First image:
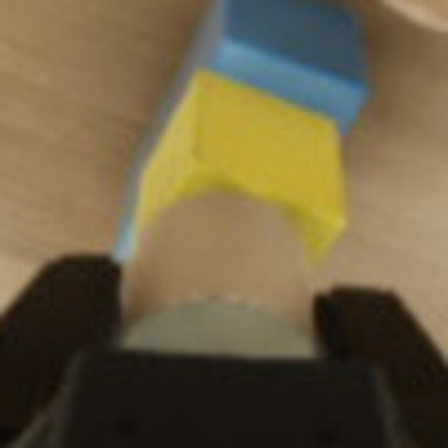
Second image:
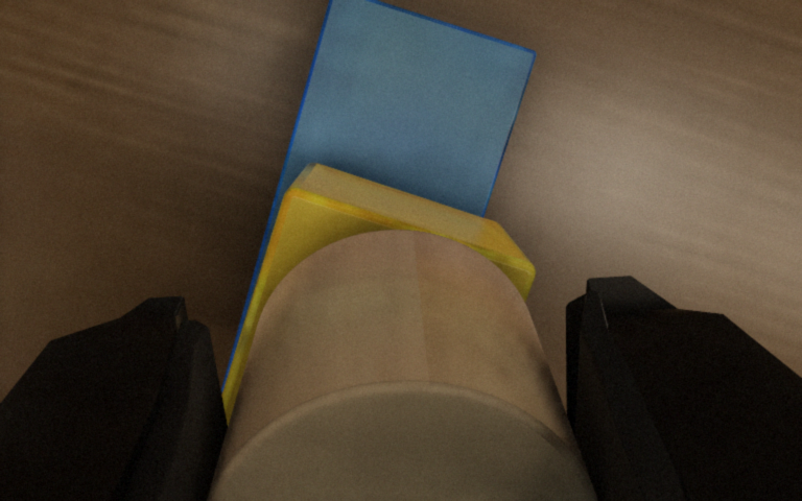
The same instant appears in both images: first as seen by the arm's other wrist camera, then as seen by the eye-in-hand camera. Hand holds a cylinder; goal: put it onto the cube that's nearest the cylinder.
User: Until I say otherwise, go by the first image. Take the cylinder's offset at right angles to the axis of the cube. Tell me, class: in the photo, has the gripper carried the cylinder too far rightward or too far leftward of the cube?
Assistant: It has carried it too far leftward.
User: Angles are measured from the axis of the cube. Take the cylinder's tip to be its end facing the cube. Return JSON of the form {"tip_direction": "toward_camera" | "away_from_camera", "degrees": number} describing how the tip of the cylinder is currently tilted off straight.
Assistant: {"tip_direction": "away_from_camera", "degrees": 10}
